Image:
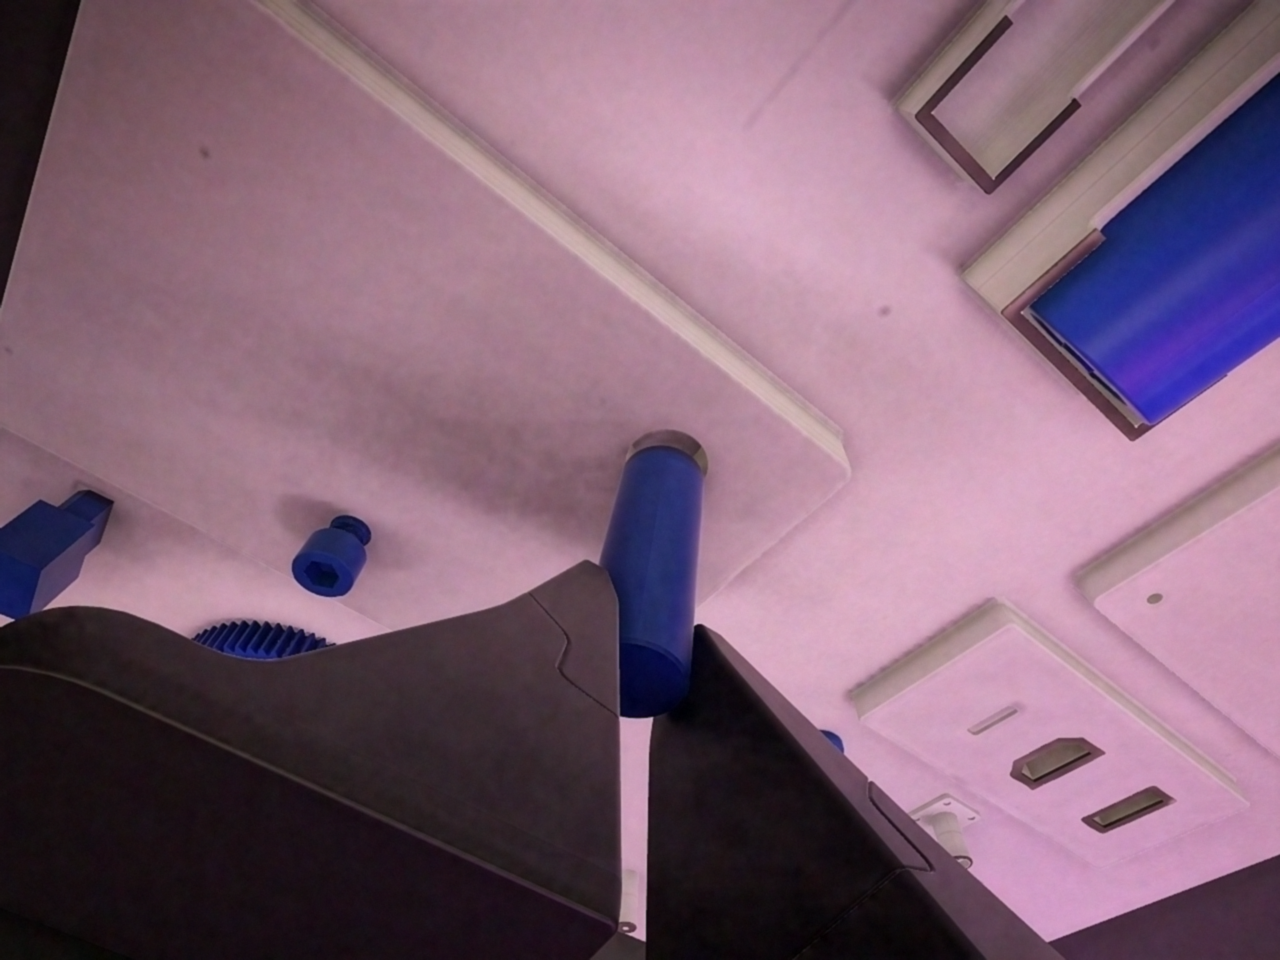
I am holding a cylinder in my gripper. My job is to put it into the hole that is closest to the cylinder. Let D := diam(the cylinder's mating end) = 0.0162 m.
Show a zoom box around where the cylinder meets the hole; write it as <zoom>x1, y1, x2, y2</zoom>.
<zoom>480, 340, 850, 710</zoom>
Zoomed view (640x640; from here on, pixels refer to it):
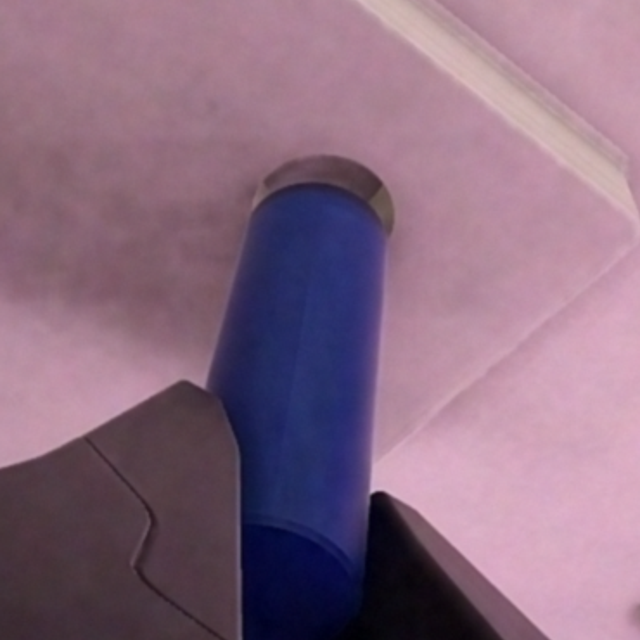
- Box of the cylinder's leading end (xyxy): [245, 180, 387, 299]
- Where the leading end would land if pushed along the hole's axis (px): [317, 204]
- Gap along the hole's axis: 8.1 mm
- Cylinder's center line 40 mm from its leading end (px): [275, 502]
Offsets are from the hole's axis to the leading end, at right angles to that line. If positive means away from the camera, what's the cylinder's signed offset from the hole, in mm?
-1.9 mm
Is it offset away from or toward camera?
Toward
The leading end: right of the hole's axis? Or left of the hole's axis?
Left
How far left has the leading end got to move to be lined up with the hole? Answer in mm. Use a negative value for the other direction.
-0.6
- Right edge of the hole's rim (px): [393, 219]
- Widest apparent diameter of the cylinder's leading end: 144 px
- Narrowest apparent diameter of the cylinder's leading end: 118 px
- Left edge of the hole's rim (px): [251, 216]
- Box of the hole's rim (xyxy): [252, 156, 393, 275]
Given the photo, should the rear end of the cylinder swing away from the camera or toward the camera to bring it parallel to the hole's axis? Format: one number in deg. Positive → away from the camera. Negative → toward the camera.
-0.4
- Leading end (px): [316, 241]
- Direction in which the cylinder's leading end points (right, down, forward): [0.12, -0.55, 0.82]
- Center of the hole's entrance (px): [322, 217]
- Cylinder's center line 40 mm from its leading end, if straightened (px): [308, 502]
